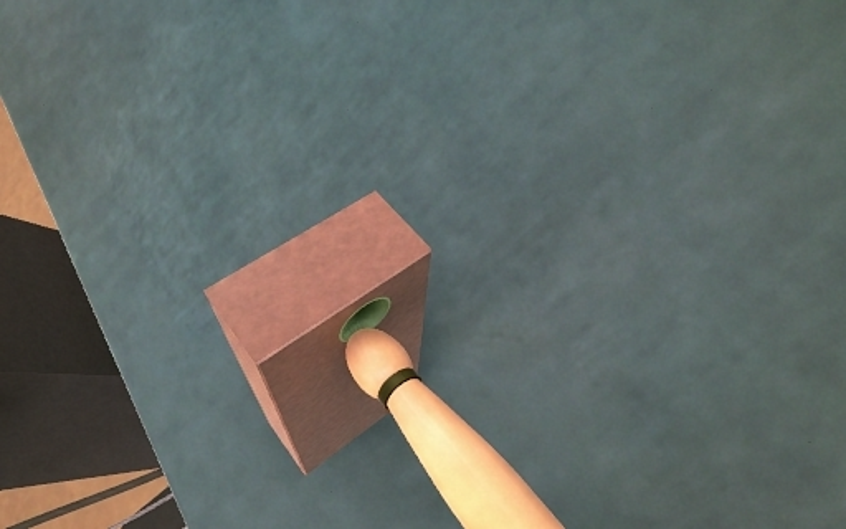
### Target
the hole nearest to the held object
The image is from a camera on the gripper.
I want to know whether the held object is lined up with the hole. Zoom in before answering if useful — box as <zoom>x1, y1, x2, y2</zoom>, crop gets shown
<zoom>260, 240, 480, 460</zoom>
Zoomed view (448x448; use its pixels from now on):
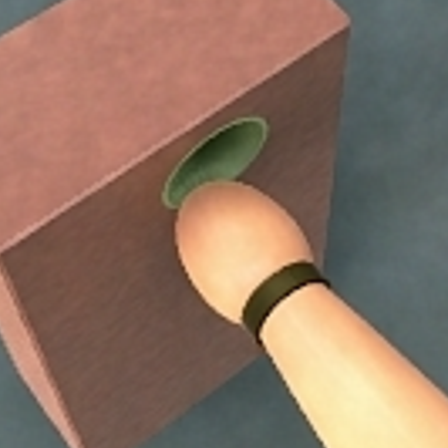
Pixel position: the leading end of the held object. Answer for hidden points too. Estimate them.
(197, 195)
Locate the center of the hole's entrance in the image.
(216, 163)
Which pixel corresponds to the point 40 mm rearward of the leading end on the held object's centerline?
(397, 440)
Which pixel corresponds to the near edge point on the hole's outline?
(201, 144)
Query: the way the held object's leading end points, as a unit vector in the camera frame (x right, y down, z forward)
[-0.60, -0.59, 0.54]
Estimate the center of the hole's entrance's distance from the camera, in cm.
15.6 cm
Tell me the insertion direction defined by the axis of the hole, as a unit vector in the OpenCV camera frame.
[-0.63, -0.67, 0.39]
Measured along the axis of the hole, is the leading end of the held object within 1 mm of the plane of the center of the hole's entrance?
Yes
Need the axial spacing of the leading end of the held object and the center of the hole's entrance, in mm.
0.7 mm
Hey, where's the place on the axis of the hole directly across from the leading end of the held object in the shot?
(219, 167)
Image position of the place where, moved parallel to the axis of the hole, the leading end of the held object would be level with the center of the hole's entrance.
(193, 191)
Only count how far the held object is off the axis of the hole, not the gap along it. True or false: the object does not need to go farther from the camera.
True
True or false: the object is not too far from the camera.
False
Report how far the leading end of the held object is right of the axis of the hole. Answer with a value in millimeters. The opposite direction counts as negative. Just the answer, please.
-4.3
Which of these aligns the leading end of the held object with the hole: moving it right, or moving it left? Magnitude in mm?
Right, 4.3 mm
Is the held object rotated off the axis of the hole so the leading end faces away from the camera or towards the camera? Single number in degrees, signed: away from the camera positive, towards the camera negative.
+10
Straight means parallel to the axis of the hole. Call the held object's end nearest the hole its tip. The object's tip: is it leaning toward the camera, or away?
away
